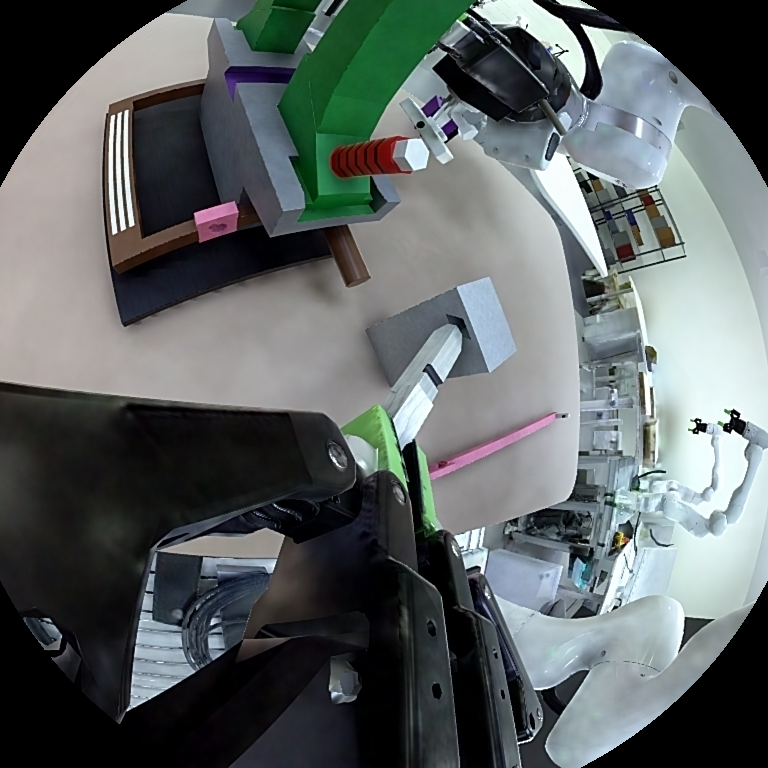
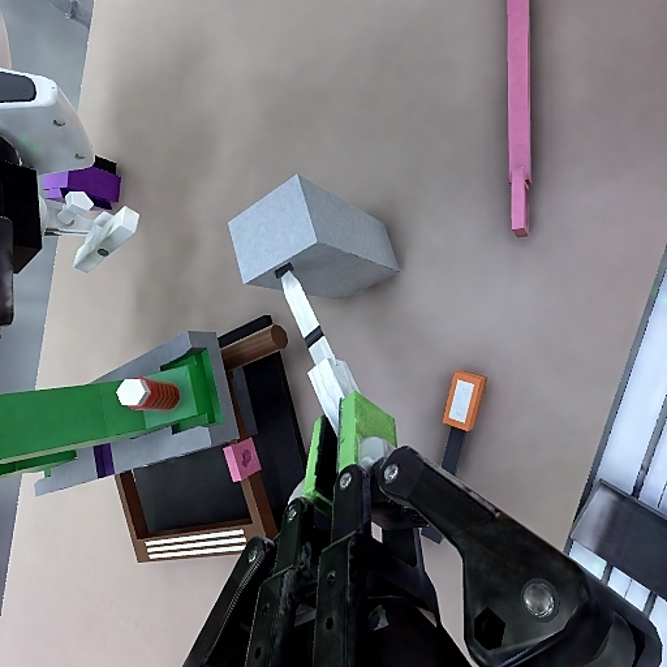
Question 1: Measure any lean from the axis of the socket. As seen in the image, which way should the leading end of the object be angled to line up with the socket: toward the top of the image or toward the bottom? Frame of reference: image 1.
bottom
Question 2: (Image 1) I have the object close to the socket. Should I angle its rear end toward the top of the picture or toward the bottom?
Top
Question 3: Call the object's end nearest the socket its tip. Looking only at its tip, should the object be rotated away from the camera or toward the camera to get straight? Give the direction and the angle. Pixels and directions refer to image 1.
Toward the camera, 8°
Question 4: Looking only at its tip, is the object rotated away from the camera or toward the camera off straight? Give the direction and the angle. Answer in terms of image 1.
Away from the camera, 8°
